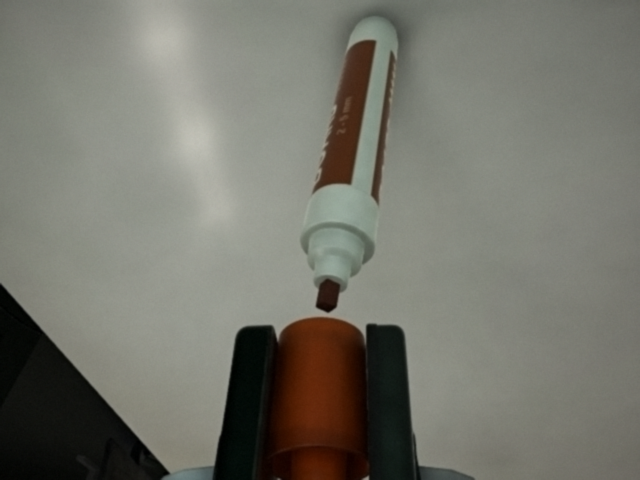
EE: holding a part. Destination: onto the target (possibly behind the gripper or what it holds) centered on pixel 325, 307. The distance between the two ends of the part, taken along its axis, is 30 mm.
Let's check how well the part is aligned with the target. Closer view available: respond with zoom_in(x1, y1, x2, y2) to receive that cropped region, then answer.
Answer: zoom_in(220, 210, 490, 480)
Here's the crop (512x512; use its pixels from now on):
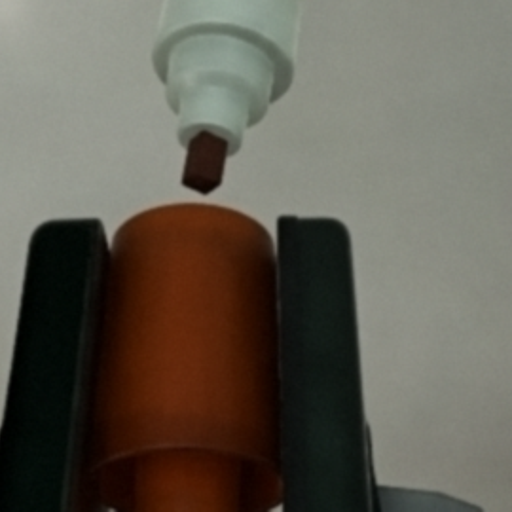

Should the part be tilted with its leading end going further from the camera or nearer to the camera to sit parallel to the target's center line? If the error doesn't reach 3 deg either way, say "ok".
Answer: nearer

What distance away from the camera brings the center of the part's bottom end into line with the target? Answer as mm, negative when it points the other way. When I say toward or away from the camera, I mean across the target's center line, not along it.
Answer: -1.9

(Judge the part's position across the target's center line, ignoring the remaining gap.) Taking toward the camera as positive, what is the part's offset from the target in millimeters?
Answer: -1.9 mm

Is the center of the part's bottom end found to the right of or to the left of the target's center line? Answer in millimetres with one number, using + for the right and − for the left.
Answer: 0.4

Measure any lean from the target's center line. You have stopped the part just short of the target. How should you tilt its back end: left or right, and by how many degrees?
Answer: Left, 8°

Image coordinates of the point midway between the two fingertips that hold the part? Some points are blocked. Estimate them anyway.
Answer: (193,260)

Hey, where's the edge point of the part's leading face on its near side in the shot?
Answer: (200,201)

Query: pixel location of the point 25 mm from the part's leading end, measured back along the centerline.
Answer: (187,480)

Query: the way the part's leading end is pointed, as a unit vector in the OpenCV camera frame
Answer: [0.02, -0.73, 0.68]

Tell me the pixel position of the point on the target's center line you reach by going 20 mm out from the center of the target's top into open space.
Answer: (170,352)

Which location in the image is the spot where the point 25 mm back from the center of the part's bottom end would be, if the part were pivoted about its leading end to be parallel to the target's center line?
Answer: (151,482)

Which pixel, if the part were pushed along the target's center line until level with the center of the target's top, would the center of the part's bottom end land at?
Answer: (202,194)
